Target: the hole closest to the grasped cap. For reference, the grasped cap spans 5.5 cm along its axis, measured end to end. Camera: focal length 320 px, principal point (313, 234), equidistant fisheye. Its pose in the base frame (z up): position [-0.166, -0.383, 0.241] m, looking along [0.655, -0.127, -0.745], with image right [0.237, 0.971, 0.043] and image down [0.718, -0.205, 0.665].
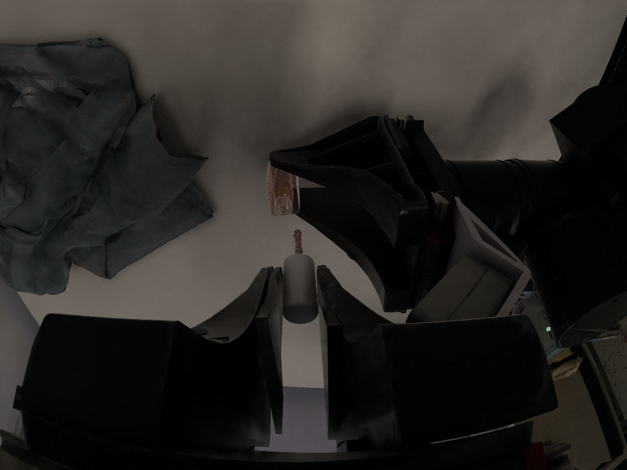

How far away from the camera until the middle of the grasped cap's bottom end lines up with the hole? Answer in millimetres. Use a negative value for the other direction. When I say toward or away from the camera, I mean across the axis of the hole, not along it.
8.2

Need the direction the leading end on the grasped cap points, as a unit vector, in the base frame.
[0.02, -0.02, -1.00]

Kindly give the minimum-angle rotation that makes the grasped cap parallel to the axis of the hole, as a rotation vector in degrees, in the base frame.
[1, 1, 0]

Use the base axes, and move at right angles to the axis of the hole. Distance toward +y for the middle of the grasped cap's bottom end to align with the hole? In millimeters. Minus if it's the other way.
-10.6

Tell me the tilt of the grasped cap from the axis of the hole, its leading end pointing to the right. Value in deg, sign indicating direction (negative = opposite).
-1

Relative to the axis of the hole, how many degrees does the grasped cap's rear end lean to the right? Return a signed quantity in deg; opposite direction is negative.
1

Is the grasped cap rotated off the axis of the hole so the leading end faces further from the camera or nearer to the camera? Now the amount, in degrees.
further, 2°

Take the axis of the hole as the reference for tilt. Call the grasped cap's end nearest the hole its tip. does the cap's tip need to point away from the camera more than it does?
no

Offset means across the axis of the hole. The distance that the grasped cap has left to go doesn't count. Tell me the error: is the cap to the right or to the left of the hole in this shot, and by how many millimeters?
To the right, 8.6 millimeters

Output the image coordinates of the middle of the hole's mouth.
(282, 211)

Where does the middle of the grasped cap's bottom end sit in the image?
(297, 231)

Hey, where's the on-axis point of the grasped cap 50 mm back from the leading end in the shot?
(300, 307)

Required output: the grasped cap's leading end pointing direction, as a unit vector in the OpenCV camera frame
[-0.06, -0.64, 0.76]

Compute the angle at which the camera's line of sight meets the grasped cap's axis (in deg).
40°

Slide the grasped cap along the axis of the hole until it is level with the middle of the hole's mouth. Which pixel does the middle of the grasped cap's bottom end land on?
(297, 200)
